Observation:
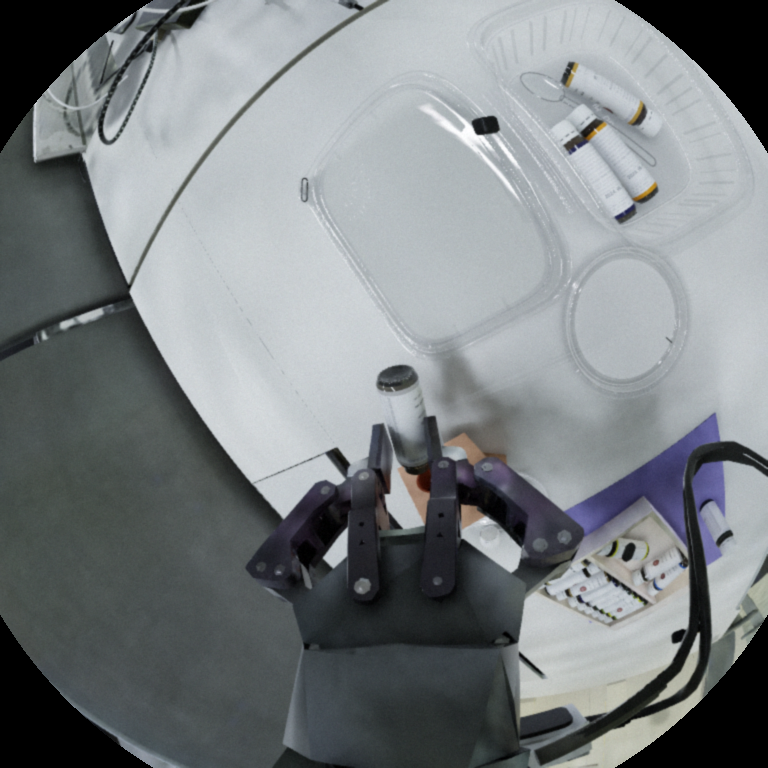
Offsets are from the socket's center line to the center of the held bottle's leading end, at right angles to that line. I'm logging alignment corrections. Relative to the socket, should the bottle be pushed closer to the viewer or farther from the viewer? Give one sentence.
It should be pushed farther from the viewer.
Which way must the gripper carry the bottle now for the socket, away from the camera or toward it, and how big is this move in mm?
Away from the camera, 6.3 mm.
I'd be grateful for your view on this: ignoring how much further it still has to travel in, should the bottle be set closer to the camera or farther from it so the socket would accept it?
farther
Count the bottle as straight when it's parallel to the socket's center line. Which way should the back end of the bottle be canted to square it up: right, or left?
It should be canted left.
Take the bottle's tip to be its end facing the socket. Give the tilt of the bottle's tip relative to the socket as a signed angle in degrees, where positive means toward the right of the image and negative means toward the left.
-9°
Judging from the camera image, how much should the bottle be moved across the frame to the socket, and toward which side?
7.1 mm toward the right
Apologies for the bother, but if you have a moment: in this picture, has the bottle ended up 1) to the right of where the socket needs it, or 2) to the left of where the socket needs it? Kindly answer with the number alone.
2
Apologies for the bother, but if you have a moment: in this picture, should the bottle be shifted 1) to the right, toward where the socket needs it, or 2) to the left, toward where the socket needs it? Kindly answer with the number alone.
1
